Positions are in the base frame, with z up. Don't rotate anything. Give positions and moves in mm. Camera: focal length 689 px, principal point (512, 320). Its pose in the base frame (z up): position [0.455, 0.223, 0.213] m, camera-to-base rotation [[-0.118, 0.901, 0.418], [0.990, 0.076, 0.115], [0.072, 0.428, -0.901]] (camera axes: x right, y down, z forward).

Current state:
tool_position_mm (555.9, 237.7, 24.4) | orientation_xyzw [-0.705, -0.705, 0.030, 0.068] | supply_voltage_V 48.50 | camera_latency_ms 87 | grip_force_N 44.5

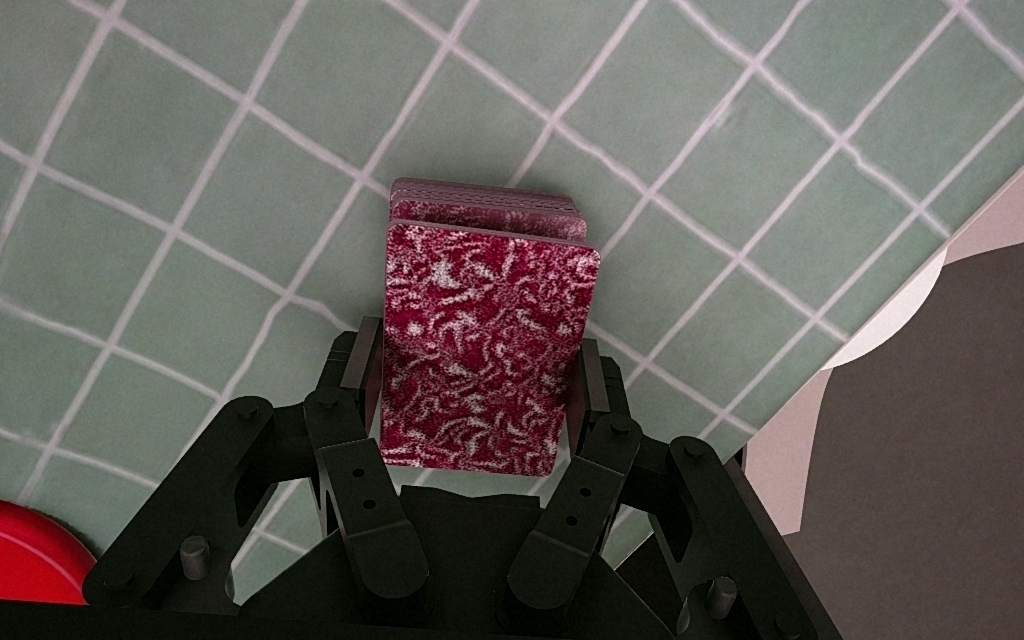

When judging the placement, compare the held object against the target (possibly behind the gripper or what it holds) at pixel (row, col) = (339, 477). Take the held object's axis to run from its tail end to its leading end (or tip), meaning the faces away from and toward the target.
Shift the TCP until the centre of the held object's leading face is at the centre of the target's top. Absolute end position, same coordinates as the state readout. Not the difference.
(556.0, 237.8, 11.0)
